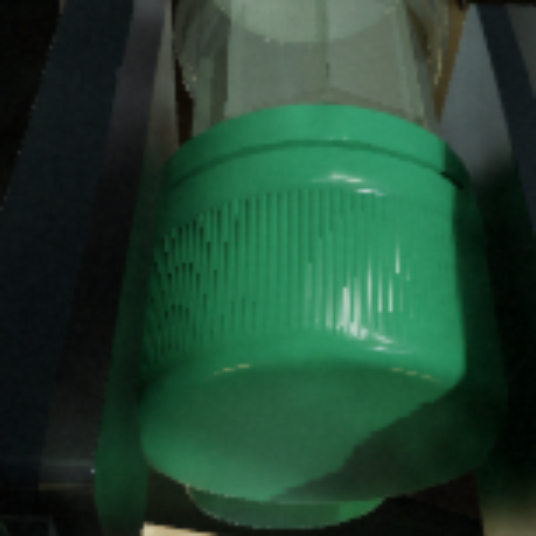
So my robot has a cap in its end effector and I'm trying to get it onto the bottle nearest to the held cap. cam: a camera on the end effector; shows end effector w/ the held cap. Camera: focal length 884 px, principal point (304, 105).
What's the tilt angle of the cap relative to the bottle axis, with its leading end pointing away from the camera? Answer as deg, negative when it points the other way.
-4
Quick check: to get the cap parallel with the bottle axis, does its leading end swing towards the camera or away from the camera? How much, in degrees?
4° away
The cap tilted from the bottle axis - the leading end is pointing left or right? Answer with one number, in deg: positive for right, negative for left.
+1
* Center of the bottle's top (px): (319, 181)
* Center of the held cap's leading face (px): (312, 209)
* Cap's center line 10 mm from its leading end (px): (315, 325)
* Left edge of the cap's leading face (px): (152, 214)
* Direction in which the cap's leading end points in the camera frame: [-0.01, -0.74, 0.67]
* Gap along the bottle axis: 2.6 mm
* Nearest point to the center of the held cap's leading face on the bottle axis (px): (320, 206)
